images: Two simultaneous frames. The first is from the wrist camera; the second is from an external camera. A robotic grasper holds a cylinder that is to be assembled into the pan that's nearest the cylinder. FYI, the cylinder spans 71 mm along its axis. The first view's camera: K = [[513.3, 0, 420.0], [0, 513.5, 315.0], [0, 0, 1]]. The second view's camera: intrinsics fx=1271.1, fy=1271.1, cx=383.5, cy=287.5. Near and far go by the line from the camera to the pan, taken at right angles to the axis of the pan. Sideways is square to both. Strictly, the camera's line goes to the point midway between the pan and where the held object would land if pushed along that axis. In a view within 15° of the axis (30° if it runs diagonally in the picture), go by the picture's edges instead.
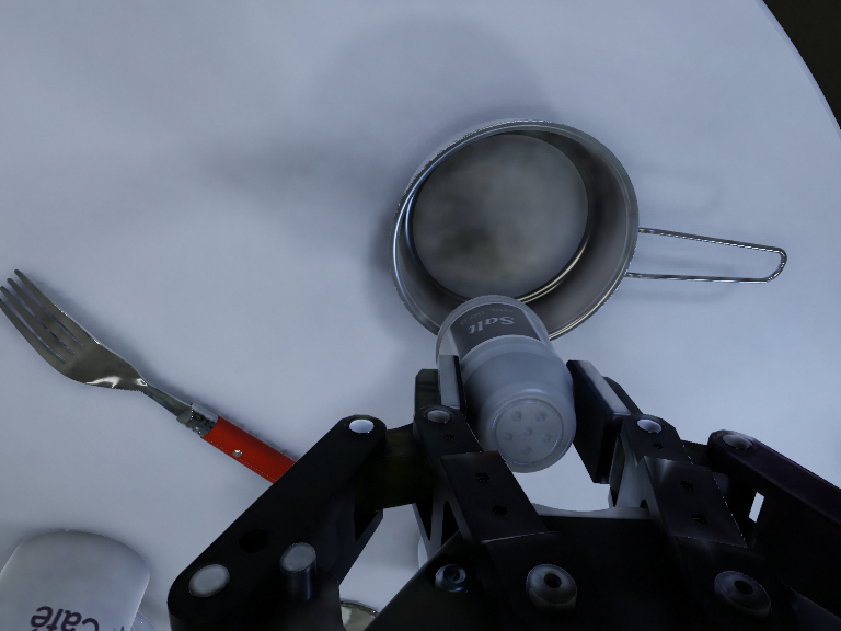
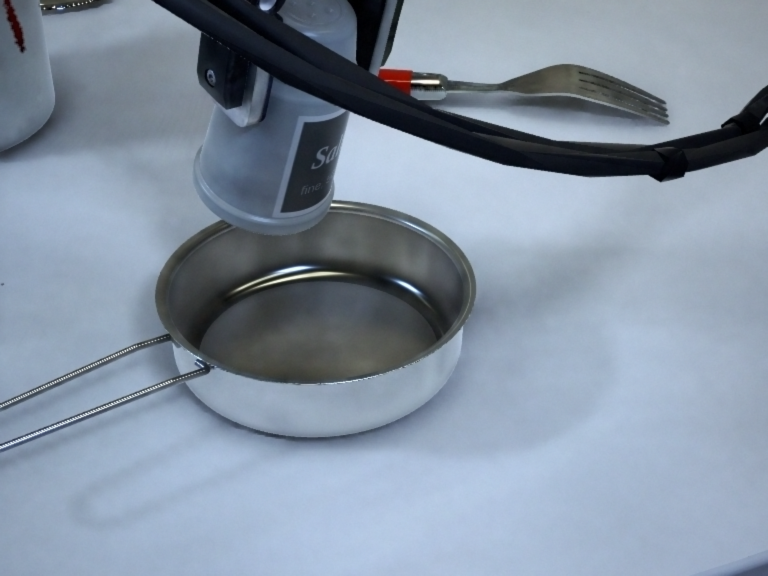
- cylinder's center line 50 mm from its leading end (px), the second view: (295, 63)
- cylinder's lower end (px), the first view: (491, 349)

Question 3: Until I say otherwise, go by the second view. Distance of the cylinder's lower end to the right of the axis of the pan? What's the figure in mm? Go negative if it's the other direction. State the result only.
-15.5
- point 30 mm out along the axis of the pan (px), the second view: (313, 199)

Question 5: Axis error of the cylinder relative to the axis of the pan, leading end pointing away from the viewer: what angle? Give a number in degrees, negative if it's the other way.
12

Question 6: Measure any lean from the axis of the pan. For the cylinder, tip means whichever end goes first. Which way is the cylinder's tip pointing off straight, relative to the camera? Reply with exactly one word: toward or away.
away
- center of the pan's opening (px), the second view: (316, 282)
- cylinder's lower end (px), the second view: (262, 186)
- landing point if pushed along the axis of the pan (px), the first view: (484, 328)
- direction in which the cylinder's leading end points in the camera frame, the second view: [-0.26, 0.67, 0.70]
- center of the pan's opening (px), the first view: (514, 251)
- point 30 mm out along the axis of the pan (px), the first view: (533, 289)

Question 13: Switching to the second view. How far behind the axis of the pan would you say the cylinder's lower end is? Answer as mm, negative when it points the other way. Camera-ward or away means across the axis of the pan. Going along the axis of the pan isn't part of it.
34.1

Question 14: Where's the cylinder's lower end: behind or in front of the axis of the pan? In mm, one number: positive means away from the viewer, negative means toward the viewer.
34.1
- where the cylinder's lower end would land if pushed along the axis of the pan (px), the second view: (264, 225)

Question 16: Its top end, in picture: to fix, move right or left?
left

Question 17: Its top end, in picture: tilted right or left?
right

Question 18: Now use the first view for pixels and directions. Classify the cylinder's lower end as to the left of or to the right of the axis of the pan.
left

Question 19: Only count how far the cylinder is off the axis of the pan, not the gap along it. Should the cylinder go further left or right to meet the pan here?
right
